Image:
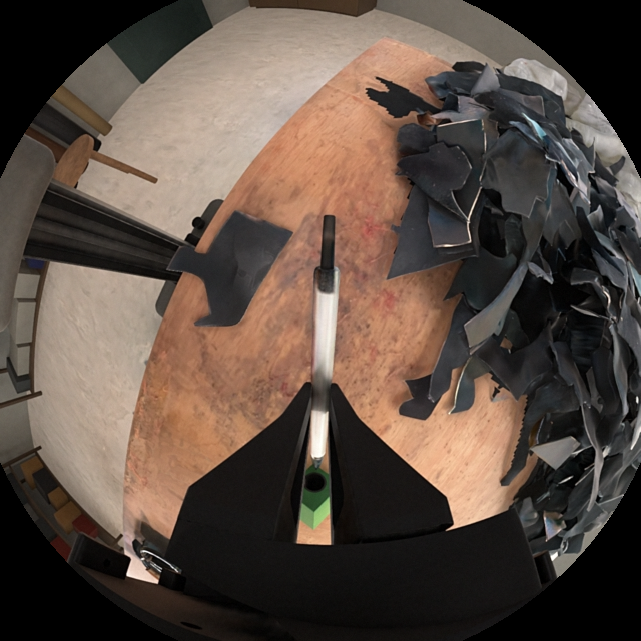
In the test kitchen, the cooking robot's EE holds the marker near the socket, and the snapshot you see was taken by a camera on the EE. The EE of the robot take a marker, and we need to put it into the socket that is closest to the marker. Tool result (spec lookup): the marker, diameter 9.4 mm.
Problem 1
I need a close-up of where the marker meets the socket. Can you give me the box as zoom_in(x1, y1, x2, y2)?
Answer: zoom_in(250, 430, 350, 530)
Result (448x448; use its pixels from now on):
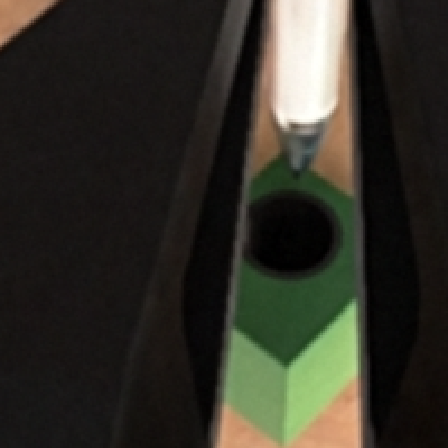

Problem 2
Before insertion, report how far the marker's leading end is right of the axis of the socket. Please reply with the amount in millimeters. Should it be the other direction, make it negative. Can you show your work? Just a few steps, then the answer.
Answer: Leading end at [297, 180], socket at [289, 234]
Gap along the axis ≈ 4.4 mm
Pushed straight in, it lands at [296, 192]
Its miss has a component of 5.6 px right
Scale that way ≈ 6.66 px/mm
Offset = 5.6 / 6.66 = 0.8 mm
So: 0.8

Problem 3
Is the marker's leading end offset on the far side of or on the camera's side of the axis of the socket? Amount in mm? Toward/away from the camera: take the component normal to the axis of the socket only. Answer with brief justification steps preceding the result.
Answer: Leading end at [297, 180], socket at [289, 234]
Gap along the axis ≈ 4.4 mm
Pushed straight in, it lands at [296, 192]
Its miss has a component of 41.8 px away from the camera
Scale that way ≈ 5.59 px/mm
Offset = 41.8 / 5.59 = 7.5 mm
So: 7.5 mm to the far side
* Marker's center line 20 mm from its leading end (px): [301, 113]
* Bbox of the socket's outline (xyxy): [243, 196, 334, 273]
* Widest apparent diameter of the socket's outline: 91 px
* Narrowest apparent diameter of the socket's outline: 76 px
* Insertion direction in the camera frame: [-0.03, 0.89, 0.45]
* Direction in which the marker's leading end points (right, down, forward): [-0.04, 0.90, 0.44]
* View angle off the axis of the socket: 25°
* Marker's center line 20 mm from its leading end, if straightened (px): [300, 114]
